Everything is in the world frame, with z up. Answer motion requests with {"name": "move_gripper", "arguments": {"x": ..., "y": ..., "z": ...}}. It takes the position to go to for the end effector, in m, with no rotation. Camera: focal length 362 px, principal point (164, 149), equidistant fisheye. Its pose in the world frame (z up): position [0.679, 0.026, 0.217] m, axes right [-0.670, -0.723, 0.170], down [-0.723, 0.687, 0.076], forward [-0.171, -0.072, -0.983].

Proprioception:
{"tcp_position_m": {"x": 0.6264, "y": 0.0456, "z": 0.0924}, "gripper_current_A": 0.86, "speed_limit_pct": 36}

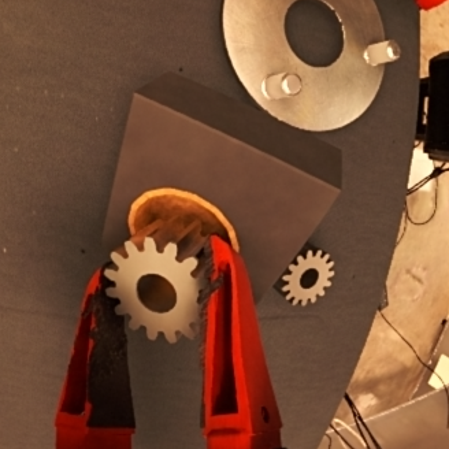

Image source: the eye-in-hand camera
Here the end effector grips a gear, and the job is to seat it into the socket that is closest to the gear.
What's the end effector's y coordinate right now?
0.0456
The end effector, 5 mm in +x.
{"name": "move_gripper", "arguments": {"x": 0.6314, "y": 0.0456, "z": 0.0924}}
